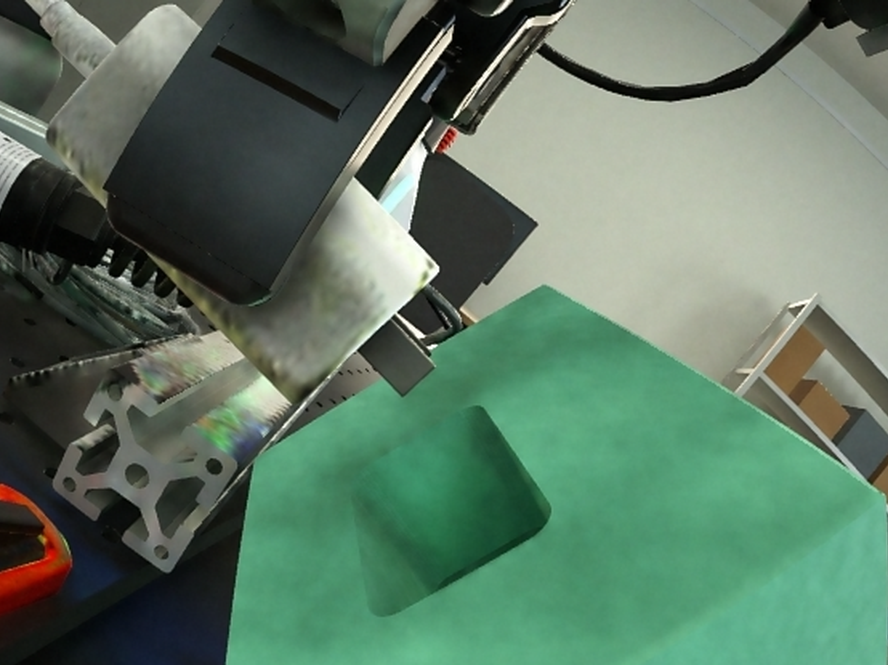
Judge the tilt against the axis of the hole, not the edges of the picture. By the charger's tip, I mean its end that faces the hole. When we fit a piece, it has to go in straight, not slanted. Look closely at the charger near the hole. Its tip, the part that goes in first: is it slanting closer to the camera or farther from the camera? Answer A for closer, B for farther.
A
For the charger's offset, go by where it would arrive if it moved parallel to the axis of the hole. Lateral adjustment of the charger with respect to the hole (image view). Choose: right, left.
Left
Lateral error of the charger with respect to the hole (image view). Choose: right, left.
Right
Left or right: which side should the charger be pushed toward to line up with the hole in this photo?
left
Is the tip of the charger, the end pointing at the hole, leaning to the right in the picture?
Yes
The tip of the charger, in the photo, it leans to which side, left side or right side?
right
